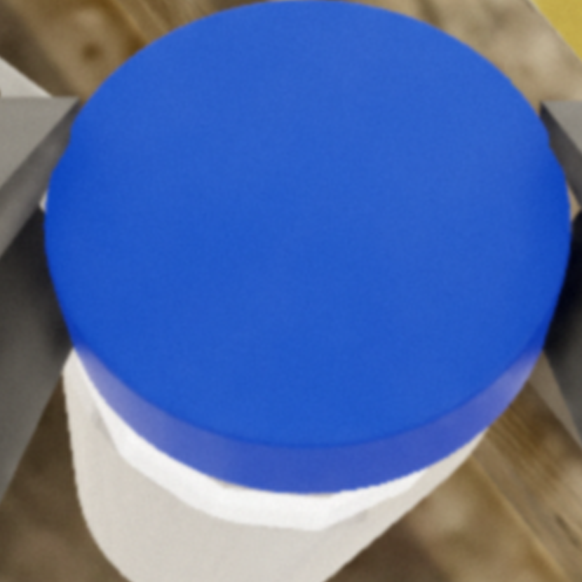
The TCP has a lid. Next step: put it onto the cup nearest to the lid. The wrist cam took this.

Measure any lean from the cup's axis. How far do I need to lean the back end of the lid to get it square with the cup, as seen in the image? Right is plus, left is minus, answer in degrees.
11°
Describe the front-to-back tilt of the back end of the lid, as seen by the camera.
Leaning away from the camera
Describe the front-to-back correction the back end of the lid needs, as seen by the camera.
Leaning toward the camera
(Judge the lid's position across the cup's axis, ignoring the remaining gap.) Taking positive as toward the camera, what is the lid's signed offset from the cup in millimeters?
-2.8 mm
